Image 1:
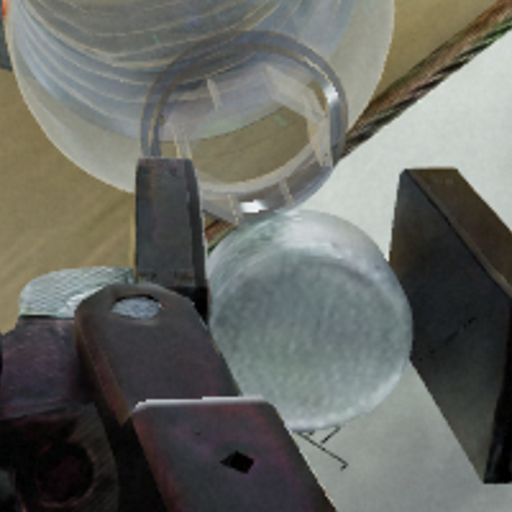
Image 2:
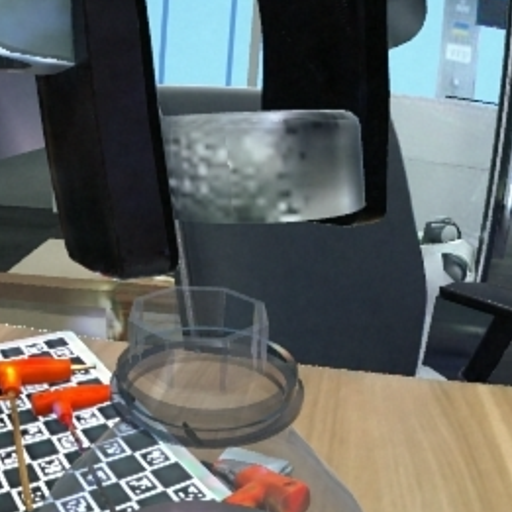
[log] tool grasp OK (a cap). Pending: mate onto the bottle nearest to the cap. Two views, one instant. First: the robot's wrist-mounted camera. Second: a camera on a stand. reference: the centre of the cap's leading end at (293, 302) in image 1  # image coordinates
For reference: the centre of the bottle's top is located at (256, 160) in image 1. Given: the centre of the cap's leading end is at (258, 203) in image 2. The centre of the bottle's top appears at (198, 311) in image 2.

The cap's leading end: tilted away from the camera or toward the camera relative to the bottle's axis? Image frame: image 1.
away

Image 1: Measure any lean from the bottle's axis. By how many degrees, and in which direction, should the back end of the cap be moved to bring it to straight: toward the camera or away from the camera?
7°, away from the camera

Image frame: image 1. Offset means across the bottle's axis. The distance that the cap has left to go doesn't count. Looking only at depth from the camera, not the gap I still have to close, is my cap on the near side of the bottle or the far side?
It's on the far side.
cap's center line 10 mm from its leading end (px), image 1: (308, 345)
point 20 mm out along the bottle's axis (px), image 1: (288, 245)
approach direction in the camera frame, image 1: [-0.12, -0.49, 0.86]
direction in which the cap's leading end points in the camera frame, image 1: [-0.07, -0.39, 0.92]
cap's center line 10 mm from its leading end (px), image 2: (256, 123)
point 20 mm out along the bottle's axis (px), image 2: (203, 175)
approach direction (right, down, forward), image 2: [-0.08, 0.93, 0.36]
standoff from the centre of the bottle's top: 18.1 mm
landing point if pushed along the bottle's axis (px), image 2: (249, 334)
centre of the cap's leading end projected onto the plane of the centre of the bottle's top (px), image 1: (264, 222)

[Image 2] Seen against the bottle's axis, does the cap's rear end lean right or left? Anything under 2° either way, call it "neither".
left

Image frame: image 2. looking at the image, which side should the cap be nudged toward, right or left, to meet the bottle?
left

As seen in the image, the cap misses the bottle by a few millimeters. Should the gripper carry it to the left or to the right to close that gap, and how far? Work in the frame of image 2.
To the left, 7.4 mm

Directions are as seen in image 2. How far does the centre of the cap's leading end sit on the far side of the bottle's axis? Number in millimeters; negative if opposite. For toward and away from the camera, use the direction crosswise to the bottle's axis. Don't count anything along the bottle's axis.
-7.2

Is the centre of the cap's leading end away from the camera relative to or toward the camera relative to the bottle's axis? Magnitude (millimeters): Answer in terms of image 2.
toward, 7.2 mm
